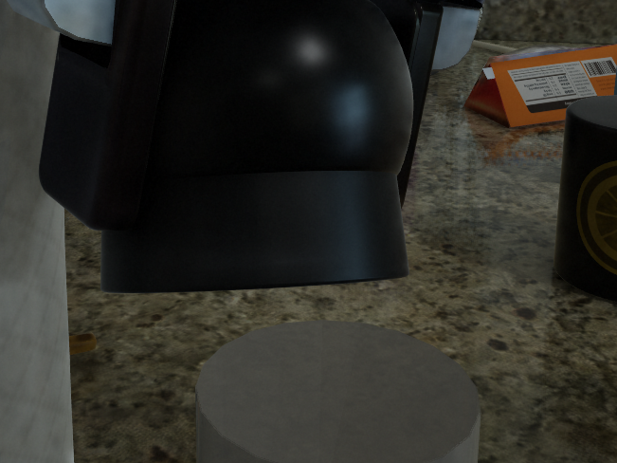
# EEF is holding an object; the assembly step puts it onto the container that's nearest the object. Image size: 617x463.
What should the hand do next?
Tilt the object's tail end 4° right and 24° to the near side, pivoting on its bottom. Shift the object 13 mm right and 9 mm to the near side. Then slide it straight on.
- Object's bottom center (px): [254, 283]
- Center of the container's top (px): [336, 386]
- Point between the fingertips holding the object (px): [229, 219]
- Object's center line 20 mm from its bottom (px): [246, 155]
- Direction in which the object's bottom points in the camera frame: [0.05, 0.99, -0.16]
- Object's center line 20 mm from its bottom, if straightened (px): [254, 161]
